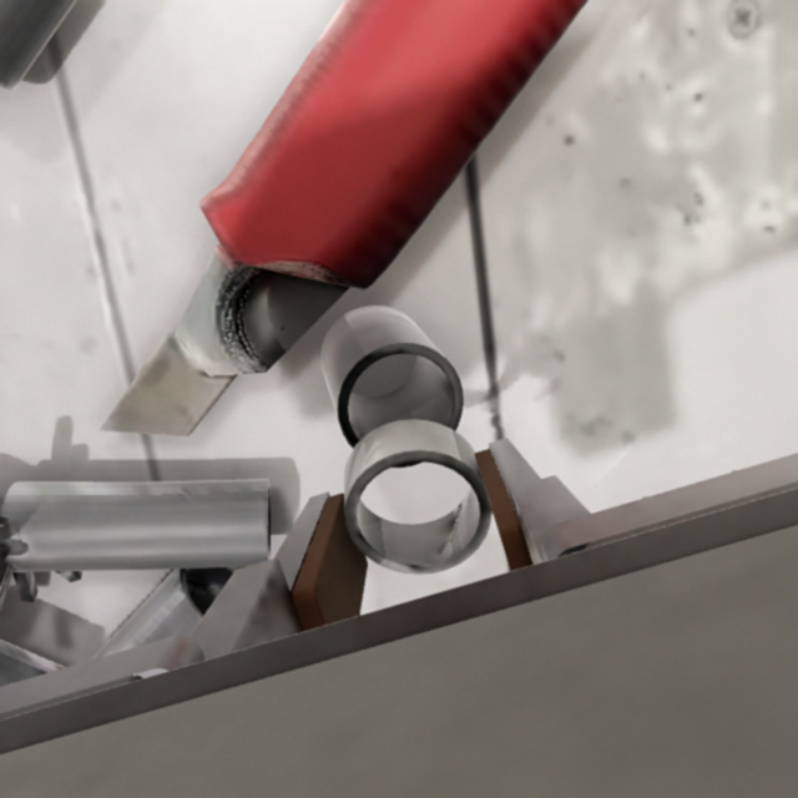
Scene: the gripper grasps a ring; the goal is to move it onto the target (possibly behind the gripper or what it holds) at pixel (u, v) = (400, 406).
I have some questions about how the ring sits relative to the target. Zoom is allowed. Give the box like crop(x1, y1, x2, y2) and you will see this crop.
crop(210, 150, 660, 600)
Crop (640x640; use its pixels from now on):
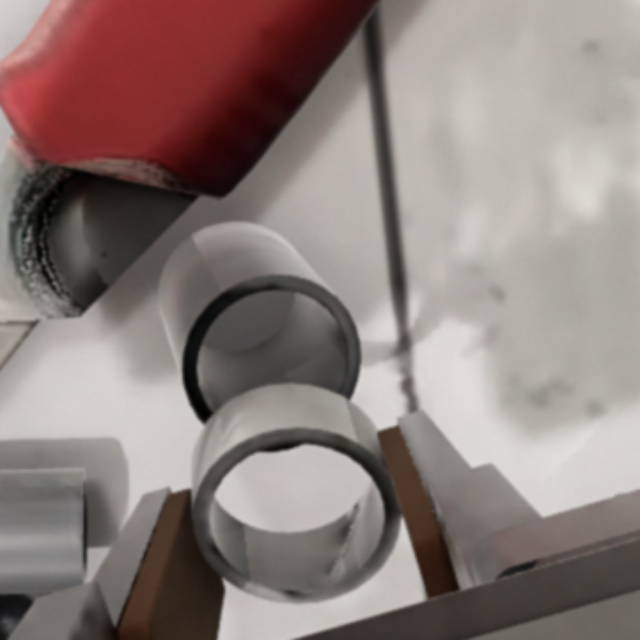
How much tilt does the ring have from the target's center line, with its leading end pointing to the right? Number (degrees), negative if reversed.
4
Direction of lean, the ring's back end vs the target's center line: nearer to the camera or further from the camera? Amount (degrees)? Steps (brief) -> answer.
Leading end at (289, 465)
10 mm back along its center line: (294, 499)
If it were straight, that would be at (298, 494)
The difference has a component of 3.5 px further from the camera
At about 7.14 px/mm, that's 3.5 / 7.14 = 0.5 mm
Its back end leans asin(0.5 / 10) = 3° that way, so its leading end points nearer to the camera
Answer: further, 3°
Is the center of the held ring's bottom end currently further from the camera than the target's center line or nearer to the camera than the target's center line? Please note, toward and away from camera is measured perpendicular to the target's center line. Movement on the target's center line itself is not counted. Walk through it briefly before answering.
Leading end at (289, 465), target at (272, 365)
Gap along the axis ≈ 4.7 mm
Pushed straight on, it lands at (285, 452)
Its miss has a component of 86.8 px further from the camera
Scale that way ≈ 6.76 px/mm
Offset = 86.8 / 6.76 = 12.8 mm
Answer: further
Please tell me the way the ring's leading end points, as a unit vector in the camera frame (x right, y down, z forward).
[-0.05, -0.35, 0.94]
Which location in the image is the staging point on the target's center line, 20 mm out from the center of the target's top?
(290, 412)
